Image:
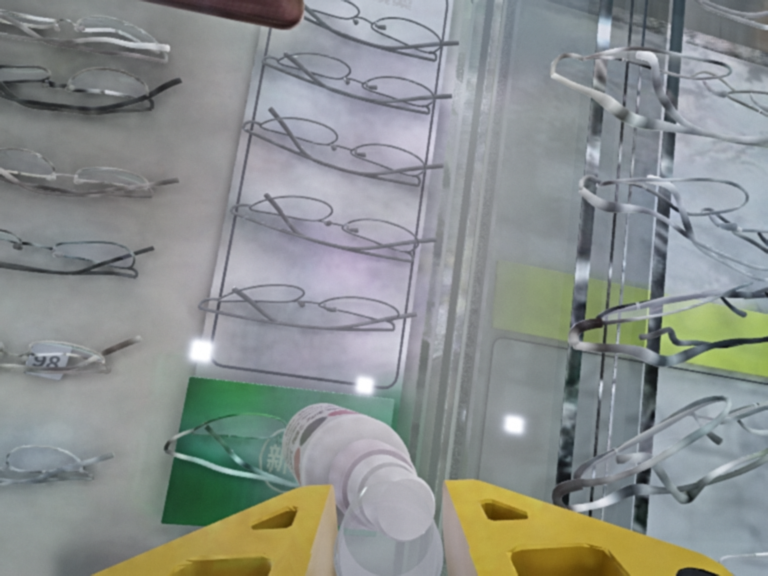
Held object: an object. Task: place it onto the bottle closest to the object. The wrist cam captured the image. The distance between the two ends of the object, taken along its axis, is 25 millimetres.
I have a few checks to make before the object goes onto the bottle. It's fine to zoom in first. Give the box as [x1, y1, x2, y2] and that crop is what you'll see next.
[270, 306, 540, 576]
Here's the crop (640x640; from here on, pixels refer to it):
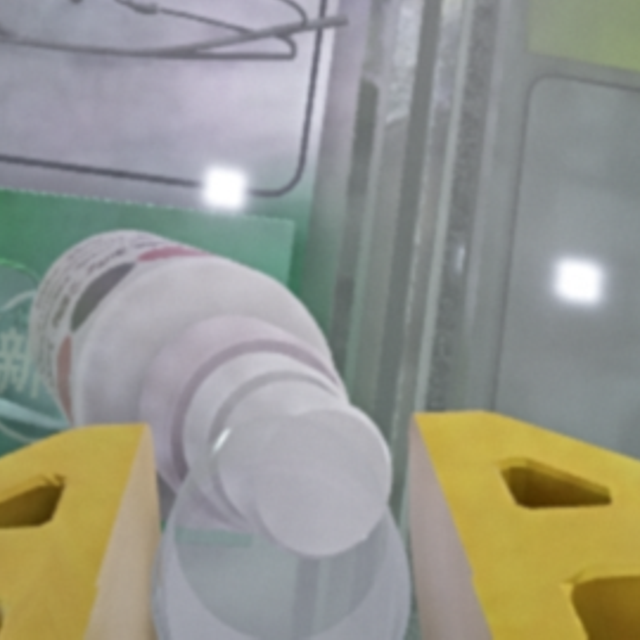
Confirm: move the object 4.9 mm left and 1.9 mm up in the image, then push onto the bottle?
No. That move goes the wrong way. Tilt the object's rear end 14° right and 5° down in the image, pivoting on its leading end. Shift the object 4.9 mm right and 1.9 mm up in the image. Then push it straight on.
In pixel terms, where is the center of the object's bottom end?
x=280, y=526
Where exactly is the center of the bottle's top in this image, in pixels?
x=322, y=481
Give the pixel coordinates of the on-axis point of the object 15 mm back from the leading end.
x=280, y=562
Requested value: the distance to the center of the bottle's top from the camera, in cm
12.7 cm
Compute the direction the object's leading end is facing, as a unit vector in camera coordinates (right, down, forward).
[0.01, 0.22, 0.98]
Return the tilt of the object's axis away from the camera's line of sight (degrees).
9
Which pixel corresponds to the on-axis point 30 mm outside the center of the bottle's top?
x=450, y=584
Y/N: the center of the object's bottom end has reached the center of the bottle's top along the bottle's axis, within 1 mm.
no
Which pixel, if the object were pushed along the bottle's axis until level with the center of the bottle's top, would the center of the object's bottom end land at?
x=263, y=508
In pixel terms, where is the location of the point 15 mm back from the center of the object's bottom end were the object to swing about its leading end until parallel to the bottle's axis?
x=334, y=580
